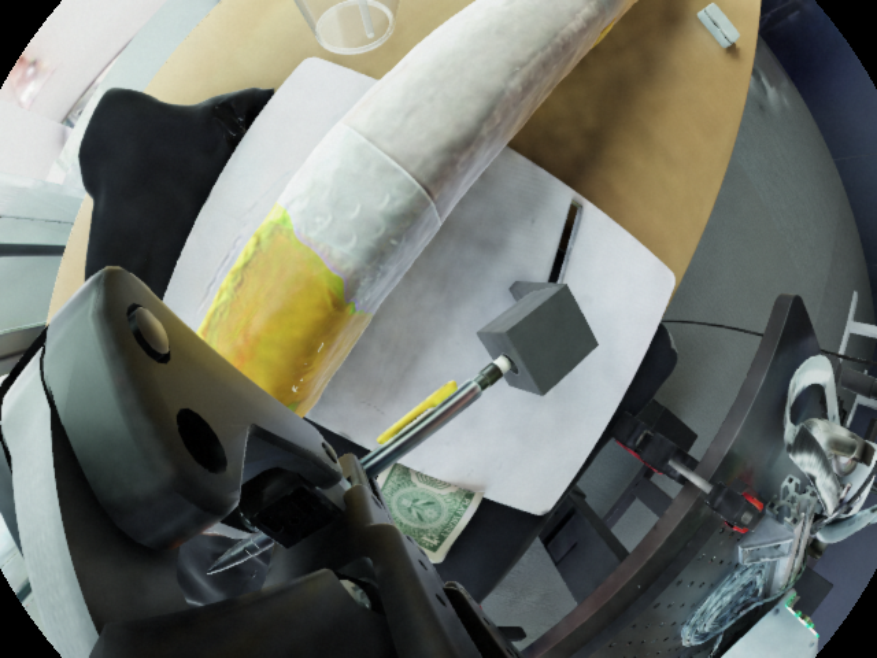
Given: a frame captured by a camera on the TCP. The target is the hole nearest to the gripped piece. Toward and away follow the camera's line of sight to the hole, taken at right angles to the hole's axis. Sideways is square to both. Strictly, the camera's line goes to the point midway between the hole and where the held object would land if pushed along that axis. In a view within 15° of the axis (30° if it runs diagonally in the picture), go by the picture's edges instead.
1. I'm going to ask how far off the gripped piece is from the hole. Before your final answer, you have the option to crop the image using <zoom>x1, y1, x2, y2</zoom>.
<zoom>390, 290, 530, 430</zoom>
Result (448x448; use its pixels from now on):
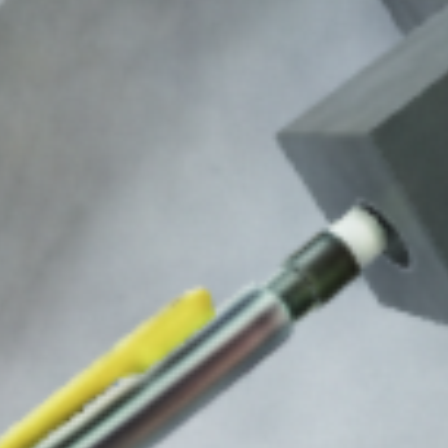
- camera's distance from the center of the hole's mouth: 14.0 cm
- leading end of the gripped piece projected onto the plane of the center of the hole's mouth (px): (381, 218)
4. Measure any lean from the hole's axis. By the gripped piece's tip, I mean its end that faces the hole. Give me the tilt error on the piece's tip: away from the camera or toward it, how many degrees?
Away from the camera, 6°
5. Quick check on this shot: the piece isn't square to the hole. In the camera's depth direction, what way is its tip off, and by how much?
Away from the camera, 6°
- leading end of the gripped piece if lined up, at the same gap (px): (373, 244)
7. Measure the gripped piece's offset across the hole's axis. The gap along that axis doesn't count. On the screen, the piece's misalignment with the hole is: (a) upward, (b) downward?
(a) upward
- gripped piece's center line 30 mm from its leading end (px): (182, 379)
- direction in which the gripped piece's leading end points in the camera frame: [0.77, -0.55, 0.32]
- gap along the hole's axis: 1.8 mm
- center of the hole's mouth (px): (384, 236)
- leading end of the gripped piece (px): (371, 227)
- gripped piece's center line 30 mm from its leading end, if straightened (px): (176, 377)
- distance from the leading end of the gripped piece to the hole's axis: 4.0 mm
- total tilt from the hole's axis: 6°
